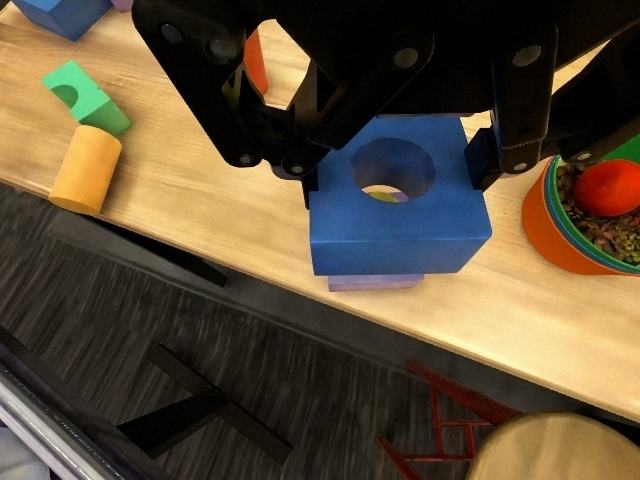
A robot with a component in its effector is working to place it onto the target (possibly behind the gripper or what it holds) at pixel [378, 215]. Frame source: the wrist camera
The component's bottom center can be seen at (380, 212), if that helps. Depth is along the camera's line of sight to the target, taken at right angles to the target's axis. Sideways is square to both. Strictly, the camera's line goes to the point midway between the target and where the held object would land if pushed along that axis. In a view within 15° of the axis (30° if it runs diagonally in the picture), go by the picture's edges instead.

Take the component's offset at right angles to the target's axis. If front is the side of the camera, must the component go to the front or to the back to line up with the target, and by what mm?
To the back, 15.5 mm.
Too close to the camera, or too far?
Too close.
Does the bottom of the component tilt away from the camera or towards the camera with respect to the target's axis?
Towards
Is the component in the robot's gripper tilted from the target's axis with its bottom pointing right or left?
Right
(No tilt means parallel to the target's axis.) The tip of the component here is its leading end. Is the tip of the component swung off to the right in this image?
Yes.
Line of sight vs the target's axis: 24°
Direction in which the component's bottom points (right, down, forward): [0.03, 0.46, 0.89]
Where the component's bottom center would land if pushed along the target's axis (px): (371, 234)
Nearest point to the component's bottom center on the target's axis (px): (388, 189)
